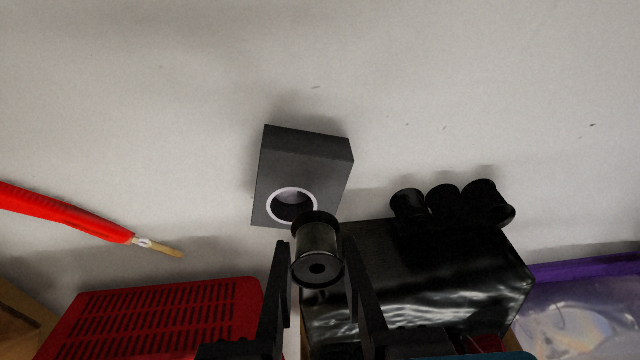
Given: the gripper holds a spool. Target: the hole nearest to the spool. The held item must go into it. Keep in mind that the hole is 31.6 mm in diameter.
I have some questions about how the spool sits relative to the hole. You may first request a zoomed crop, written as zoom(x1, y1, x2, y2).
zoom(240, 150, 390, 300)
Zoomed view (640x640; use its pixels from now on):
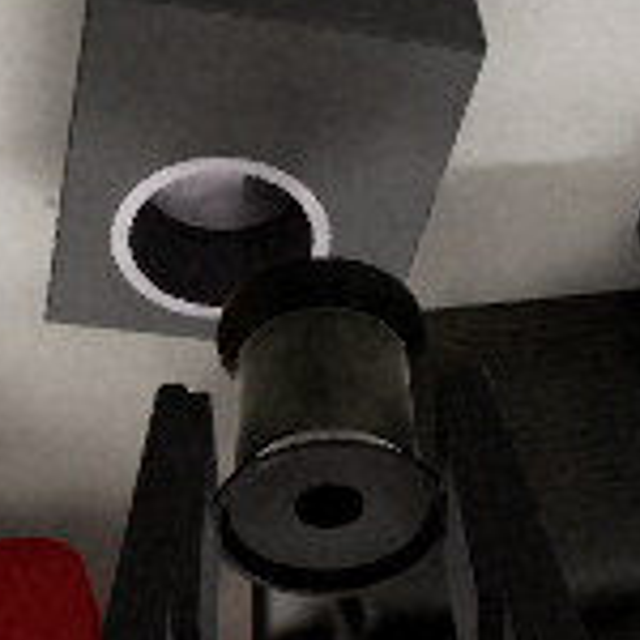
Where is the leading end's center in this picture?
[320, 334]
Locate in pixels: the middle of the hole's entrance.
[221, 241]
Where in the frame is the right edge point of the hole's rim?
[314, 239]
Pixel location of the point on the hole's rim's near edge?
[217, 170]
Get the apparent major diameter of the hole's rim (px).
186
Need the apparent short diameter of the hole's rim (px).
135
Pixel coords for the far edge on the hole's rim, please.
[225, 307]
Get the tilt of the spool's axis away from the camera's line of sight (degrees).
46
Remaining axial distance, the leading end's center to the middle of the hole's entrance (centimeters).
3.2 cm
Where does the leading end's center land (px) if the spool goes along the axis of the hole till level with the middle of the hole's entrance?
[311, 194]
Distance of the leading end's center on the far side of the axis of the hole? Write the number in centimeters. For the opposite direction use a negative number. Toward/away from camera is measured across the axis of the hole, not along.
-1.0
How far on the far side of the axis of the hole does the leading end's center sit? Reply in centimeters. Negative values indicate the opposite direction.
-1.0
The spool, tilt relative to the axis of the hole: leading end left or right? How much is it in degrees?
1° right
